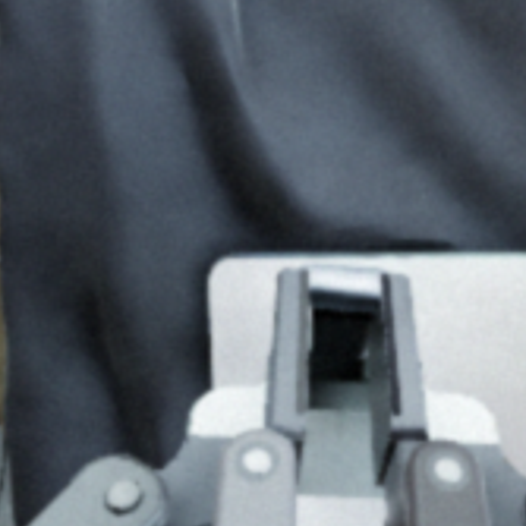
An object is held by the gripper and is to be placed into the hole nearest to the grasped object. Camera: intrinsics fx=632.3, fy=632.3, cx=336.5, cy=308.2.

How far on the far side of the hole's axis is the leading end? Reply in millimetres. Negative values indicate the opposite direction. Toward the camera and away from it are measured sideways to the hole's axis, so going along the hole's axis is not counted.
4.7
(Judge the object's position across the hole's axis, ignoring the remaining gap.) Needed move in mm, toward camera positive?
4.7 mm
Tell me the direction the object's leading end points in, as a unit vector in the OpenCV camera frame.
[-0.05, 0.55, 0.83]
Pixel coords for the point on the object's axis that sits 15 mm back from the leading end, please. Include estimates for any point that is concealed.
[342, 306]
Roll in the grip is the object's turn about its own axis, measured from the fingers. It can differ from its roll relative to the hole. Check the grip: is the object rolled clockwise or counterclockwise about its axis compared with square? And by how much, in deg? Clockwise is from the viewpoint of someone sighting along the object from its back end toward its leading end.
2 degrees clockwise
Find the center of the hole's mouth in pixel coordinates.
[334, 365]
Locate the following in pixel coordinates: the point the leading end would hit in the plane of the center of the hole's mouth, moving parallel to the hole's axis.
[337, 353]
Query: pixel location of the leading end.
[338, 342]
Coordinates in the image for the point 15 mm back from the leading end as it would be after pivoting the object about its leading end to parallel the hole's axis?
[344, 287]
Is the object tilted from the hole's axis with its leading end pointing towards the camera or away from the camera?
away
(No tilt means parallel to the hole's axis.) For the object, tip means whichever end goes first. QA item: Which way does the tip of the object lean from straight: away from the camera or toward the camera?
The tip leans 22° away from the camera.
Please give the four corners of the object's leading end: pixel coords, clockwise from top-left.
[311, 325], [367, 328], [367, 360], [309, 357]
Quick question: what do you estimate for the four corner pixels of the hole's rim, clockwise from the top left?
[303, 350], [365, 353], [367, 382], [301, 378]
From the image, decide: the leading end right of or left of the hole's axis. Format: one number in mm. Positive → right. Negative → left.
0.5
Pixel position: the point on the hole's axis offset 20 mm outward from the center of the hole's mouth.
[341, 292]
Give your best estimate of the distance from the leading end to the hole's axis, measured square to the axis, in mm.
4.7
